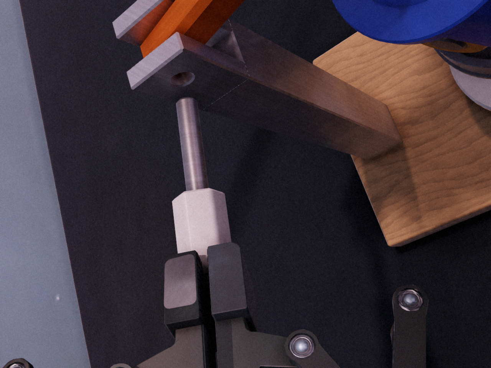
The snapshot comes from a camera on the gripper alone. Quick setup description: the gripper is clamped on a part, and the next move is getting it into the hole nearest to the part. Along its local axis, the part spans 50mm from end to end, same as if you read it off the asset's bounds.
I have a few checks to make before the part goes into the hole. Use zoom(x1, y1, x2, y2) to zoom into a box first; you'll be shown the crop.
zoom(140, 40, 310, 210)
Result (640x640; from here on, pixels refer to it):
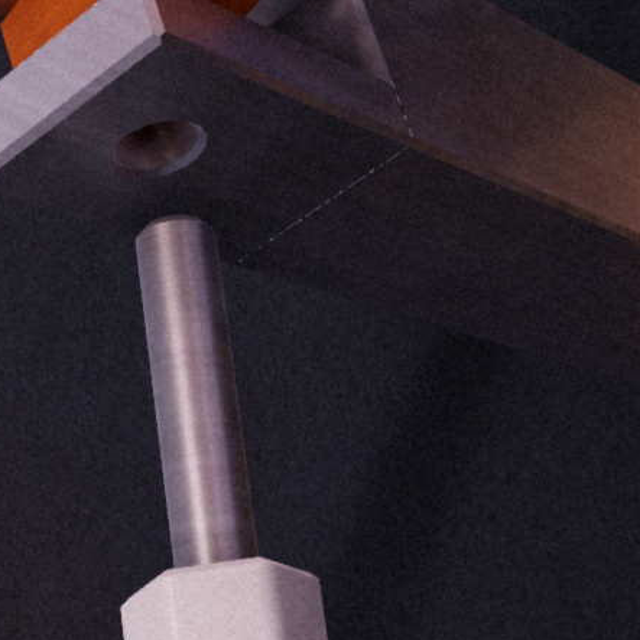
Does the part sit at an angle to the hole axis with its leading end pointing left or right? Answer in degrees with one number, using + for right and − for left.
9
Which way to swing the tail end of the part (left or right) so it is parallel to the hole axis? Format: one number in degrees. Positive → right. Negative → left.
9
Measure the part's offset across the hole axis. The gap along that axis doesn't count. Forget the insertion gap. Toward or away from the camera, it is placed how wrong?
Too far away from the camera
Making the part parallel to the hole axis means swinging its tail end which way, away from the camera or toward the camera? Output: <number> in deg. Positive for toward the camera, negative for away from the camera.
1
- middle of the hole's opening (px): [156, 148]
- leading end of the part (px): [174, 227]
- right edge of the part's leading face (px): [214, 221]
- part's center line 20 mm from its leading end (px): [206, 478]
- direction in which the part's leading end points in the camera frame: [-0.14, -0.95, 0.29]
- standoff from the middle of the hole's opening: 3.6 mm
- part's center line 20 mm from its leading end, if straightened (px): [250, 467]
